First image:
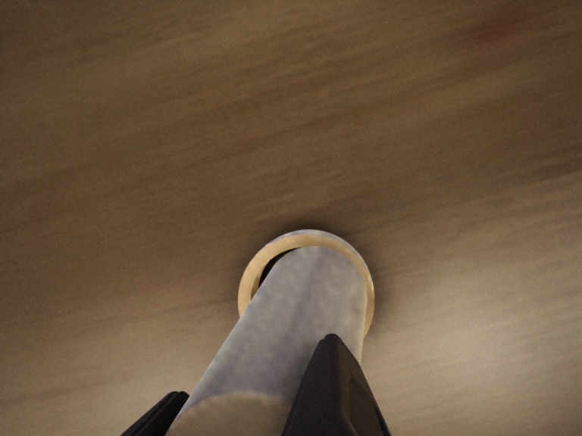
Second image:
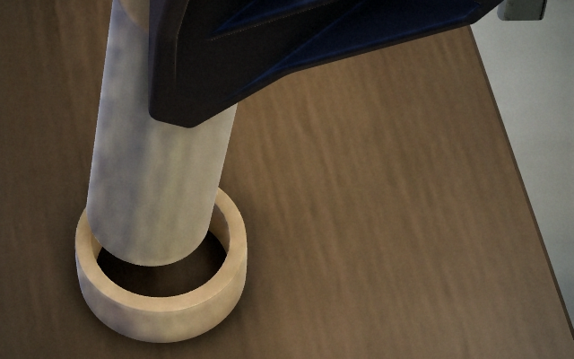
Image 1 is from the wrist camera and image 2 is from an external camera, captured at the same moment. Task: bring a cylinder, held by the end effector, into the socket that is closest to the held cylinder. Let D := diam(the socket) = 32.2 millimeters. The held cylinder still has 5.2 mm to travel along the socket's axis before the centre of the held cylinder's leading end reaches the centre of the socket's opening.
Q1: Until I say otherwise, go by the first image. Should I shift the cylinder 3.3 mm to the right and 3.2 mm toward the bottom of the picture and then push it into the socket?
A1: No. That move goes the wrong way. Swing the cylinder's back end 3° to the right and 8° toward the top of the picture, pivoting on its leading end. Move the cylinder 3.3 mm to the left and 3.2 mm toward the bottom of the picture. Then guide it straight in.
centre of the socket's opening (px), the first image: (305, 302)
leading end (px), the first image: (315, 295)
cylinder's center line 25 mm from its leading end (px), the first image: (305, 327)
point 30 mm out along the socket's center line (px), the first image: (296, 326)
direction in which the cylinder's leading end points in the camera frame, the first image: [0.14, -0.20, 0.97]
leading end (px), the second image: (148, 212)
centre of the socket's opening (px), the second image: (160, 238)
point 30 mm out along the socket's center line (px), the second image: (157, 164)
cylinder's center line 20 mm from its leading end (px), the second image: (156, 168)
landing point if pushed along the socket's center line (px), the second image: (149, 225)
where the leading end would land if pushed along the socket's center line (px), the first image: (316, 291)
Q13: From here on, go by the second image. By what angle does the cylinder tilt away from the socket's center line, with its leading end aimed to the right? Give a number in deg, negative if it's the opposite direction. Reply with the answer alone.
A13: -7
